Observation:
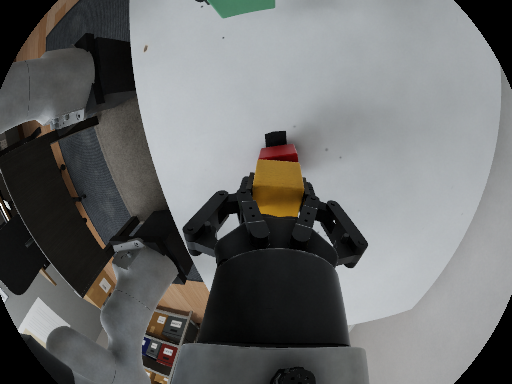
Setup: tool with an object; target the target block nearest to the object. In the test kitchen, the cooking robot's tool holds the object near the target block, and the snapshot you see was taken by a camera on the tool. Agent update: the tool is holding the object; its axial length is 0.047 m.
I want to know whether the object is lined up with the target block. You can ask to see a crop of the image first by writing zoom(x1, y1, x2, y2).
zoom(230, 120, 330, 220)
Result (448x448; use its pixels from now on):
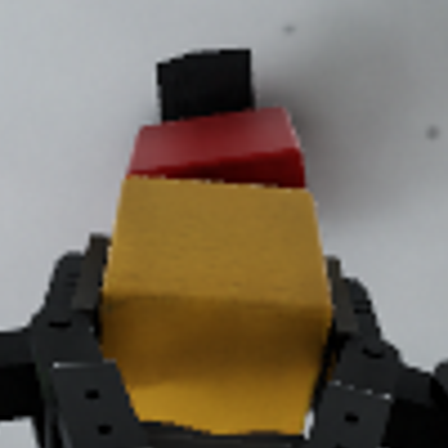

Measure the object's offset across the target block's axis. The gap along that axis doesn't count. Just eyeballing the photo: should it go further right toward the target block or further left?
It should go further right.

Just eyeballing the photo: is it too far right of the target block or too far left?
It's too far left.

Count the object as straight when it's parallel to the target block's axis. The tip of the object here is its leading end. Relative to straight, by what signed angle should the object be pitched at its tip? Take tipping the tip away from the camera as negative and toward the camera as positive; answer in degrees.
-11°

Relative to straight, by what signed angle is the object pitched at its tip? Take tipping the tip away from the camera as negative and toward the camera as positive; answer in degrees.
+11°

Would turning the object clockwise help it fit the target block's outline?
No.

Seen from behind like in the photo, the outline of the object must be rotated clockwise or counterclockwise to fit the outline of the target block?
counterclockwise
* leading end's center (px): (210, 257)
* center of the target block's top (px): (225, 246)
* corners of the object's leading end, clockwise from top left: (122, 172), (313, 187), (286, 332), (118, 319)

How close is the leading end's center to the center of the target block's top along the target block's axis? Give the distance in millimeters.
Can't tell exactly from this far: roughly 2 to 26 mm. A closer look would help.
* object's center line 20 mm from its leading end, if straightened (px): (210, 292)
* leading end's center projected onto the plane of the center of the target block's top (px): (210, 247)
